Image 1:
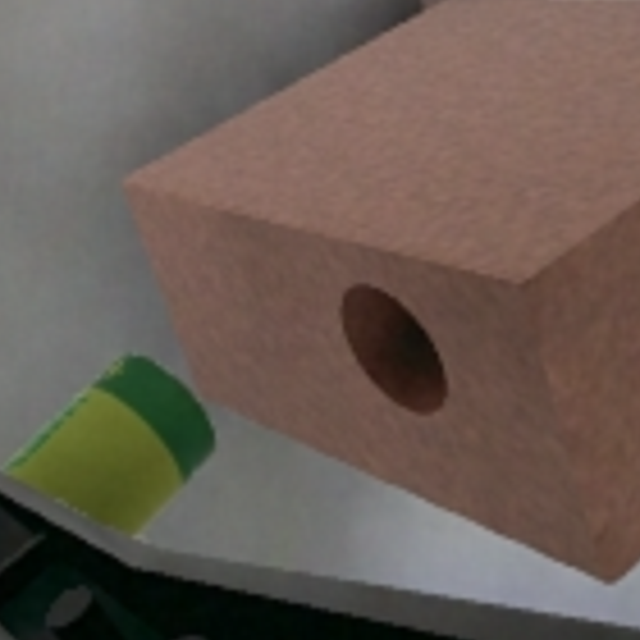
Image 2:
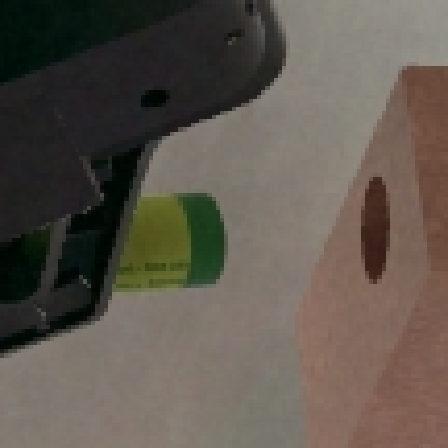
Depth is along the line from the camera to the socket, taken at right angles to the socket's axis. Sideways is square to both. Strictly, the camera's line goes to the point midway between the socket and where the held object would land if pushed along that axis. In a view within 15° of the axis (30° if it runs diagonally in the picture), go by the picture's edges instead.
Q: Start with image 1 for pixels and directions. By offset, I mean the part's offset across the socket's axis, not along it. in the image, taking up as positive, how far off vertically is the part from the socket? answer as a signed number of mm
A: +6 mm
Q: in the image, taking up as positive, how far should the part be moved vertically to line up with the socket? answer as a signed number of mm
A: -6 mm
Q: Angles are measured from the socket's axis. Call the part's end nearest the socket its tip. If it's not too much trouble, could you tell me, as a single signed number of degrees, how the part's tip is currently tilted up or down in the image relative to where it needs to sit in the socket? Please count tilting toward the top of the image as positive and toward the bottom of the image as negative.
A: +11.0°
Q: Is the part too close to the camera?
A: No.
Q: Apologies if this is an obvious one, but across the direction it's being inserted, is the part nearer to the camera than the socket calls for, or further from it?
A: further
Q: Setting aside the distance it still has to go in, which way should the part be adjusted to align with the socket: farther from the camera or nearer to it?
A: Nearer
